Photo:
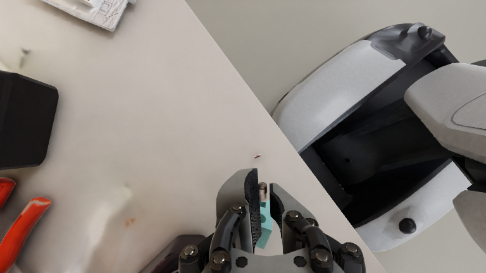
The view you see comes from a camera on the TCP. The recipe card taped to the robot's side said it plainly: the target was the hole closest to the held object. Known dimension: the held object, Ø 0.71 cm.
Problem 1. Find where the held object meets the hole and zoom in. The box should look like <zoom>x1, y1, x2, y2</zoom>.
<zoom>210, 160, 310, 260</zoom>
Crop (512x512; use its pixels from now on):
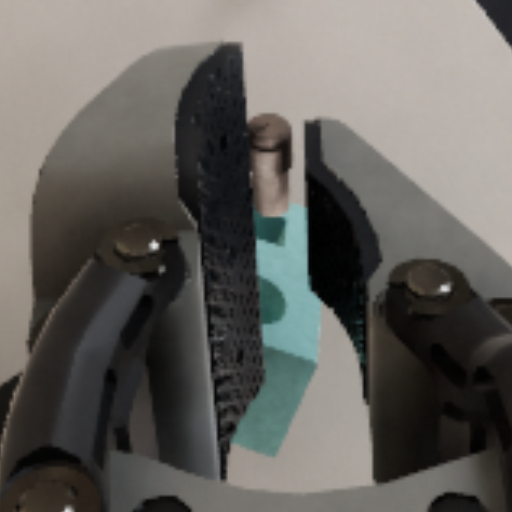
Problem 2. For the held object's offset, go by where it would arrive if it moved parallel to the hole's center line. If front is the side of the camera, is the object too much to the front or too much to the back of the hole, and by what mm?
Too much to the front, 2.5 mm.
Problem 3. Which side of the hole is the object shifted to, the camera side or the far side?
The camera side, 2.5 mm.
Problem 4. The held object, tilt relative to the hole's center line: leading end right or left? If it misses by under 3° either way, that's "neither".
Right
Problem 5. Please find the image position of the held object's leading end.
(272, 207)
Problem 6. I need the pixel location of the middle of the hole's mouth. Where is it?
(255, 298)
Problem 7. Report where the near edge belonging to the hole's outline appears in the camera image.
(247, 320)
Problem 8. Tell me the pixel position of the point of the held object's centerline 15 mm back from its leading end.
(268, 130)
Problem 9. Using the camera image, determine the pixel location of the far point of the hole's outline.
(263, 277)
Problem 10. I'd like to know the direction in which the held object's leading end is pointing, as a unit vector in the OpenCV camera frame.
[0.08, 0.90, 0.43]
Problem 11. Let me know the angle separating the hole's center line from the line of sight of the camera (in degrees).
48°
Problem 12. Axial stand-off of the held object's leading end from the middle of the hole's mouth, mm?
20.4 mm
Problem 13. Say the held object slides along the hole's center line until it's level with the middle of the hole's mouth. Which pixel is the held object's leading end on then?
(235, 300)
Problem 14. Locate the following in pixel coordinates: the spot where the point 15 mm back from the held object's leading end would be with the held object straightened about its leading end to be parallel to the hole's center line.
(301, 133)
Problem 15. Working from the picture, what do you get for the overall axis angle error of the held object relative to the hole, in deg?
19°
